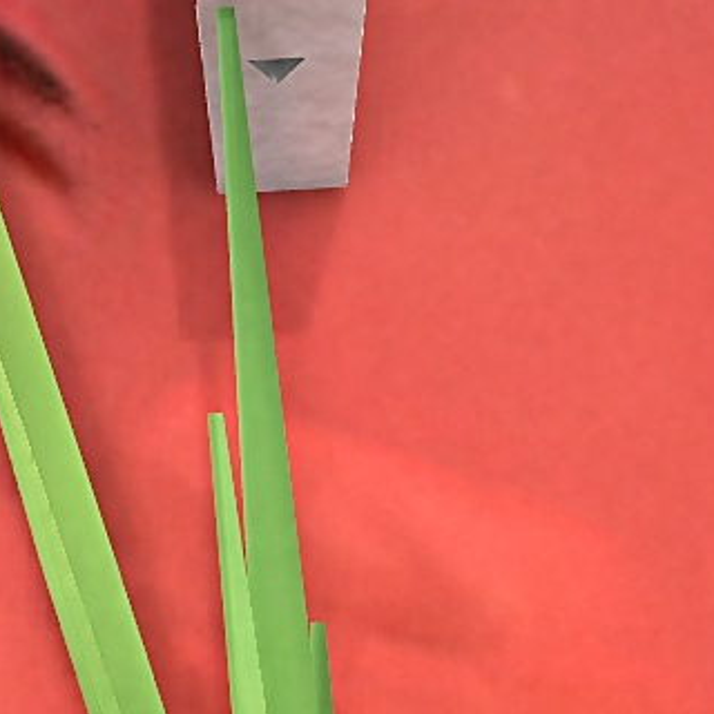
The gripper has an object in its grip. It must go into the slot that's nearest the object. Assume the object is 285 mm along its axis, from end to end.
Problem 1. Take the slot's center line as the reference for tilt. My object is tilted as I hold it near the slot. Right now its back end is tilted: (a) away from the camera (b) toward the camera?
b

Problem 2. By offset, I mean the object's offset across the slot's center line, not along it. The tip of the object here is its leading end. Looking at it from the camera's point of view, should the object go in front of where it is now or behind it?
behind
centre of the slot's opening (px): (277, 72)
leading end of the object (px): (225, 9)
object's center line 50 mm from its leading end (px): (265, 495)
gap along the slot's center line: 0 mm
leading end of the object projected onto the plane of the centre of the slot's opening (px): (225, 4)
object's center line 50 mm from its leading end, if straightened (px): (268, 510)
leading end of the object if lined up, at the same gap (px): (277, 76)
